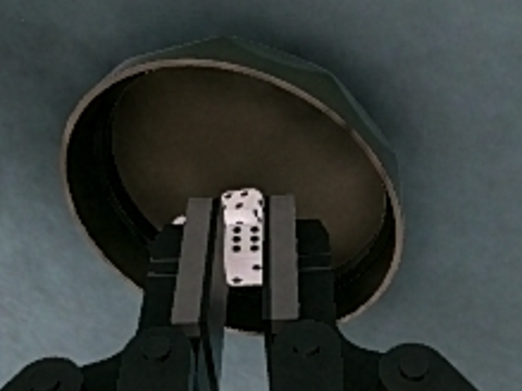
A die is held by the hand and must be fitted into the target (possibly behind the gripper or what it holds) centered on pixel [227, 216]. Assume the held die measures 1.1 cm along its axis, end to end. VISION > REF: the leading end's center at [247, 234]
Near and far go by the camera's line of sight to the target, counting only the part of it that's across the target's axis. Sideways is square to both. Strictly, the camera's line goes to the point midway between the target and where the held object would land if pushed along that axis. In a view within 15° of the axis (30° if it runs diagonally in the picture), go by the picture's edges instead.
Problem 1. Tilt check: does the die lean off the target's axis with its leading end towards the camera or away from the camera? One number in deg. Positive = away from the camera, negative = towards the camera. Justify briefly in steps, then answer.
Leading end at [247, 234]
10 mm back along its center line: [247, 270]
If it were straight, that would be at [234, 264]
The difference has a component of 2.1 px away from the camera
At about 3.08 px/mm, that's 2.1 / 3.08 = 0.7 mm
Its back end leans asin(0.7 / 10) = 4° that way, so its leading end points towards the camera
Answer: -4

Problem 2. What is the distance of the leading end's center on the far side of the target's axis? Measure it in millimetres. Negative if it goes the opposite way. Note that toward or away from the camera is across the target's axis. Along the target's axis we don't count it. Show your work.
Leading end at [247, 234], target at [227, 216]
Gap along the axis ≈ 5.1 mm
Pushed straight in, it lands at [253, 220]
Its miss has a component of 7.9 px towards the camera
Scale that way ≈ 3.06 px/mm
Offset = 7.9 / 3.06 = 2.6 mm
Answer: -2.6

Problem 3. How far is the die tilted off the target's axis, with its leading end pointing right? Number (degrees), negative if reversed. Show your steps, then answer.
Leading end at [247, 234]
10 mm back along its center line: [247, 270]
If it were straight, that would be at [234, 264]
The difference has a component of 14.1 px right
At about 4.57 px/mm, that's 14.1 / 4.57 = 3.1 mm
Its back end leans asin(3.1 / 10) = 18° that way, so its leading end points left
Answer: -18

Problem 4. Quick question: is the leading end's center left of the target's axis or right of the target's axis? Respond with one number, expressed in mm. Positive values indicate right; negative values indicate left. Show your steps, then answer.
Leading end at [247, 234], target at [227, 216]
Gap along the axis ≈ 5.1 mm
Pushed straight in, it lands at [253, 220]
Its miss has a component of 25.9 px right
Scale that way ≈ 4.32 px/mm
Offset = 25.9 / 4.32 = 6.0 mm
Answer: 6.0
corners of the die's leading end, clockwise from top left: [221, 220], [270, 219], [272, 247], [225, 249]
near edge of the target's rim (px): [284, 87]
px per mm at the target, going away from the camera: 3.0
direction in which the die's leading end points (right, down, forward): [-0.04, -0.79, 0.61]
